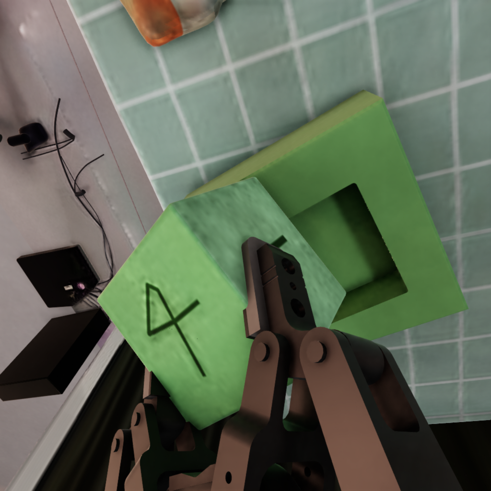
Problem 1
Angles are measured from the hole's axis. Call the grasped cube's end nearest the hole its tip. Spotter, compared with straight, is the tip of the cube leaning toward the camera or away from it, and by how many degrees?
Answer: Away from the camera, 10°

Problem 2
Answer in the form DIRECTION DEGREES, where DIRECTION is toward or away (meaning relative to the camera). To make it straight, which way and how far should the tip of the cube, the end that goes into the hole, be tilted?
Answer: toward 10

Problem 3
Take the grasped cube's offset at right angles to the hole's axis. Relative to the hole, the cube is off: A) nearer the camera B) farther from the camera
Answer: A

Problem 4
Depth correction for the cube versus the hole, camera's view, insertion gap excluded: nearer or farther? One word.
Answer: farther

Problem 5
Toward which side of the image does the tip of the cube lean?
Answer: Right

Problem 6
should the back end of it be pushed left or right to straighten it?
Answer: right

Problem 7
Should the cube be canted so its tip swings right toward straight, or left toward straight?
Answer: Left

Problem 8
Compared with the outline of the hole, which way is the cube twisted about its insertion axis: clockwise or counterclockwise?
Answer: It's twisted counterclockwise.

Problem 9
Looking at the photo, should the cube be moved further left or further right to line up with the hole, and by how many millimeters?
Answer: Further right, 36.5 mm

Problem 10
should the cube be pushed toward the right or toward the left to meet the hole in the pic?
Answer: toward the right

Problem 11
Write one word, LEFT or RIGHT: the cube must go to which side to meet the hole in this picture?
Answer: RIGHT
